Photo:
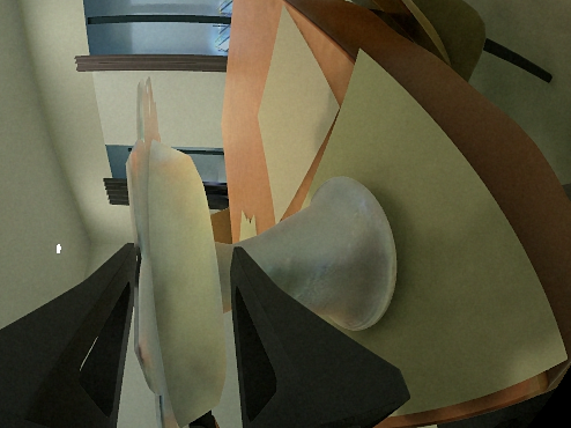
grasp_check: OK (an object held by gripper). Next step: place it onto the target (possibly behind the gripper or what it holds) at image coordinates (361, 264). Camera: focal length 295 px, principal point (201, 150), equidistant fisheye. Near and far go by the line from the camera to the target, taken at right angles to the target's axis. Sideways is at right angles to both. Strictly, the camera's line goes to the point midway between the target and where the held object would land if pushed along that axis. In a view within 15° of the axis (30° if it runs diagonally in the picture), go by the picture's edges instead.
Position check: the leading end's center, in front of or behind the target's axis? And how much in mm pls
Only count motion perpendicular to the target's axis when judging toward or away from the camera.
Behind, 7.0 mm
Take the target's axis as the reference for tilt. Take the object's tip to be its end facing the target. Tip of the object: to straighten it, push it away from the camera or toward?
Toward
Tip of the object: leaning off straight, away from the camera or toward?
Away
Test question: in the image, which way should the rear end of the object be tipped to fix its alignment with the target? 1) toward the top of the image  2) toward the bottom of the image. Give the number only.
1
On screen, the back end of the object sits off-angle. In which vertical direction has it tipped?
Down
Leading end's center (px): (345, 254)
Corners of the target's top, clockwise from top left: (358, 47), (568, 359), (326, 421), (291, 228)
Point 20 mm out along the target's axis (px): (343, 266)
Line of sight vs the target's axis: 57°
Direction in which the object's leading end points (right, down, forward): [0.99, -0.07, 0.11]
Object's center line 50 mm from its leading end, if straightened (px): (295, 258)
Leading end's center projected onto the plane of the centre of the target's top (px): (357, 252)
